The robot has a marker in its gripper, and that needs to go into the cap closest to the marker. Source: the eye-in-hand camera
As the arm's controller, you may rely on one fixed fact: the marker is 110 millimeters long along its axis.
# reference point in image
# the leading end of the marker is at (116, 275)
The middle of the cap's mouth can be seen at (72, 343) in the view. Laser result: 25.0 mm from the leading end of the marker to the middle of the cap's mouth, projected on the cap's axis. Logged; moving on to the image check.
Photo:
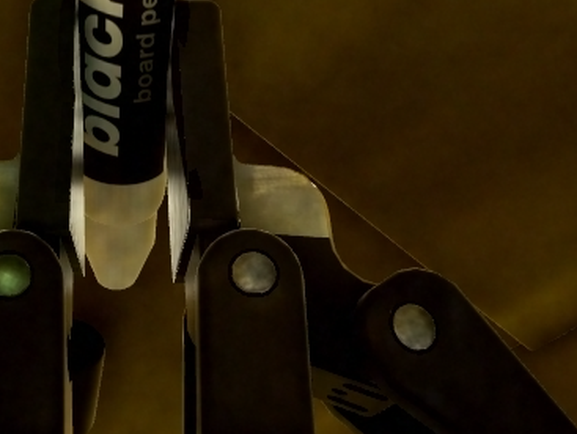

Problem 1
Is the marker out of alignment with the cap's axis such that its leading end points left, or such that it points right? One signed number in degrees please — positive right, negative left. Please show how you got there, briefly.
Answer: Leading end at (116, 275)
50 mm back along its center line: (124, 46)
If it were straight, that would be at (177, 48)
The difference has a component of 51.5 px left
At about 6.11 px/mm, that's 51.5 / 6.11 = 8.4 mm
Its rear end leans asin(8.4 / 50) = 10° that way, so its leading end points right
So: 10
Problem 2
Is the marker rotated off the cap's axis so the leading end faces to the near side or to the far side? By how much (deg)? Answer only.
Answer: 3° to the far side
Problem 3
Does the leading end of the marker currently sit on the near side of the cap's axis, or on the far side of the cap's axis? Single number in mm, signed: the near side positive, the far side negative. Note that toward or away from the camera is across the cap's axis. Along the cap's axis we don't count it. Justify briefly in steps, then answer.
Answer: Leading end at (116, 275), cap at (72, 343)
Gap along the axis ≈ 25.0 mm
Pushed straight in, it lands at (93, 361)
Its miss has a component of 12.7 px to the near side
Scale that way ≈ 3.34 px/mm
Offset = 12.7 / 3.34 = 3.8 mm
So: 3.8
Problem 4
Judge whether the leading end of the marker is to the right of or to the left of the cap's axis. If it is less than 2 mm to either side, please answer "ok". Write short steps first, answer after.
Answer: Leading end at (116, 275), cap at (72, 343)
Gap along the axis ≈ 25.0 mm
Pushed straight in, it lands at (93, 361)
Its miss has a component of 25.2 px right
Scale that way ≈ 4.52 px/mm
Offset = 25.2 / 4.52 = 5.6 mm
So: Right
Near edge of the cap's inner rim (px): (65, 367)
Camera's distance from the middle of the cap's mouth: 16.8 cm
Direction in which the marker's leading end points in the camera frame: [-0.05, 0.82, 0.57]
